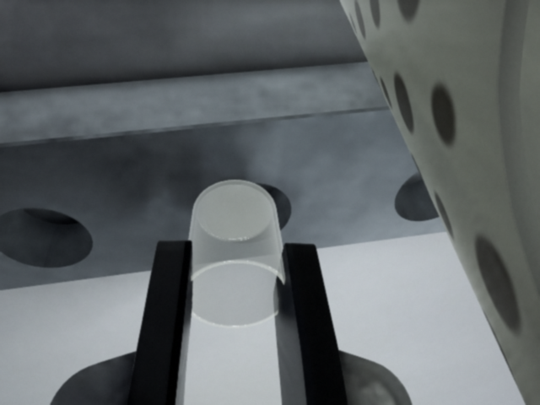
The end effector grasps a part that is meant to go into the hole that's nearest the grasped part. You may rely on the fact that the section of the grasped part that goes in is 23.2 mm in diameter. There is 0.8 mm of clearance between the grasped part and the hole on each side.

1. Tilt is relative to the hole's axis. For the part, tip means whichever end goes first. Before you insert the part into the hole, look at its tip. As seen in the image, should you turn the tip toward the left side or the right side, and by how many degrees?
The left side, 4 degrees
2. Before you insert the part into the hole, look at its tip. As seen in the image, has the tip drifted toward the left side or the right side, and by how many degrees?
The right side, 4 degrees
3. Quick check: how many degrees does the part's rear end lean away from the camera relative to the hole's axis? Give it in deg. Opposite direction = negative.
-6
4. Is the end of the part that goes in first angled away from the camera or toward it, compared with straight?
away
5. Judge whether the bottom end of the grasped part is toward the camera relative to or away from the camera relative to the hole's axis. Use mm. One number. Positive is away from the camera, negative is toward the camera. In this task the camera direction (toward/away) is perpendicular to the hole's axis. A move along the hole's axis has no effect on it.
-4.4
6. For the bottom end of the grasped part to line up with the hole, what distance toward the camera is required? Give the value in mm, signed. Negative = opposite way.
-4.4
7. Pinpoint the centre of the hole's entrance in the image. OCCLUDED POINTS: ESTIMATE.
[248, 215]
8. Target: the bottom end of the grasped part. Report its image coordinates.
[234, 211]
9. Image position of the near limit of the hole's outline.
[244, 183]
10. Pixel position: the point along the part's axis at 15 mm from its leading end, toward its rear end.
[235, 251]
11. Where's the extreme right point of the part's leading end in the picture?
[276, 207]
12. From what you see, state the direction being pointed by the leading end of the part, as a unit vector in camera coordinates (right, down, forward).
[-0.08, -0.63, 0.77]
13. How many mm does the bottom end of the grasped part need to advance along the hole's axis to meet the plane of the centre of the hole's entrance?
2.0 mm
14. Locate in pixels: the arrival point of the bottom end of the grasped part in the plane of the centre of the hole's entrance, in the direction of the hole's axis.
[234, 206]
